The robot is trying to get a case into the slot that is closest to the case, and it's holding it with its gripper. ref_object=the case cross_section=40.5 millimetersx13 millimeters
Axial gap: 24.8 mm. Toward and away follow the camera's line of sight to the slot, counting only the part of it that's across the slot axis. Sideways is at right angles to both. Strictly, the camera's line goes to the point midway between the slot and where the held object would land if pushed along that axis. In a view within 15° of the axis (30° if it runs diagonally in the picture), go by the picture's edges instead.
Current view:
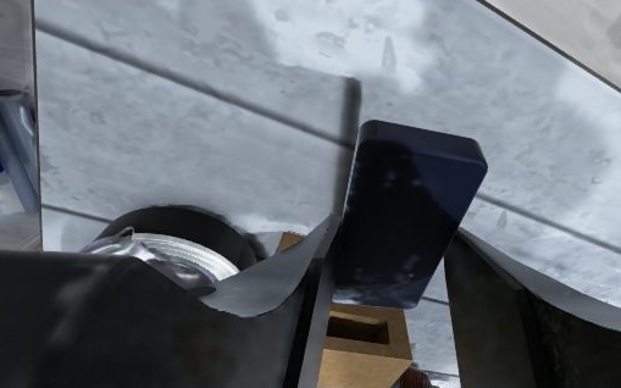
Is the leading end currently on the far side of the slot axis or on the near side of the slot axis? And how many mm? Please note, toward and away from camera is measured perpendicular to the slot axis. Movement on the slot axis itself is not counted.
0.5 mm to the far side
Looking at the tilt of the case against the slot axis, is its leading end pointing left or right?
right
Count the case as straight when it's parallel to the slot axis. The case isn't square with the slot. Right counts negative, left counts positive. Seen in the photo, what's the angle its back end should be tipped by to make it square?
-8°
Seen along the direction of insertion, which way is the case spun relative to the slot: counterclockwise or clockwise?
It's spun clockwise.
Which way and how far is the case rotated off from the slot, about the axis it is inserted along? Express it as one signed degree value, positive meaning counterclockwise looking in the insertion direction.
-4°
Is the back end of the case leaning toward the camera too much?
Yes
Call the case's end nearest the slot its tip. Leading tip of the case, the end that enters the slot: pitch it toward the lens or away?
Toward the lens
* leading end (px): [372, 294]
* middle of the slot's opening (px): [351, 326]
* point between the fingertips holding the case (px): [395, 218]
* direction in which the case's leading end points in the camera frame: [-0.24, 0.75, 0.62]
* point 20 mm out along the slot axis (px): [367, 302]
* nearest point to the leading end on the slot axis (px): [372, 295]
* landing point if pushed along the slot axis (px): [351, 325]
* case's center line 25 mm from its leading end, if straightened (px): [396, 258]
